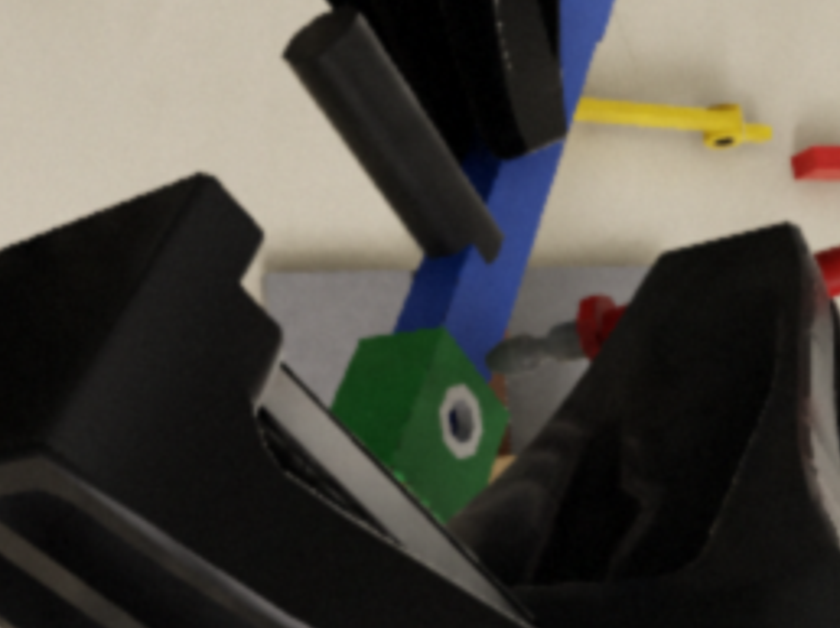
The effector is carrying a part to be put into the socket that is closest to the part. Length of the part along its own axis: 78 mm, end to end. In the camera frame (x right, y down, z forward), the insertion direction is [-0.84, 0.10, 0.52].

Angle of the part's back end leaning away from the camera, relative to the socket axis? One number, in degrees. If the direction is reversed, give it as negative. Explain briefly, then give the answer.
If it were straight, the part would be seen about 58° from end-on
It's seen about 60° from end-on
Its back end leans 60 - 58 = 2° farther from the camera, so its leading end points closer to the camera
So: 2

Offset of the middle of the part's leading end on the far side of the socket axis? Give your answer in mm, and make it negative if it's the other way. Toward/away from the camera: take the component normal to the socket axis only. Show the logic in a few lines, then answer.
Leading end at (489, 363), socket at (461, 421)
Gap along the axis ≈ 3.2 mm
Pushed straight in, it lands at (472, 365)
Its miss has a component of 16.3 px farther from the camera
Scale that way ≈ 3.48 px/mm
Offset = 16.3 / 3.48 = 4.7 mm
So: 4.7

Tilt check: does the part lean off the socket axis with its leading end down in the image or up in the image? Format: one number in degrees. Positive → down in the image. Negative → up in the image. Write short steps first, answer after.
Leading end at (489, 363)
50 mm back along its center line: (801, 280)
If it were straight, that would be at (807, 326)
The difference has a component of 47.2 px up in the image
At about 7.46 px/mm, that's 47.2 / 7.46 = 6.3 mm
Its back end leans asin(6.3 / 50) = 7° that way, so its leading end points down in the image
So: 7

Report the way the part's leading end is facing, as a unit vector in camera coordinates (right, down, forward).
[-0.84, 0.23, 0.49]

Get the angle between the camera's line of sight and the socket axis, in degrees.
57

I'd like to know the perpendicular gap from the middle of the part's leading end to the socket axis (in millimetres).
9.8
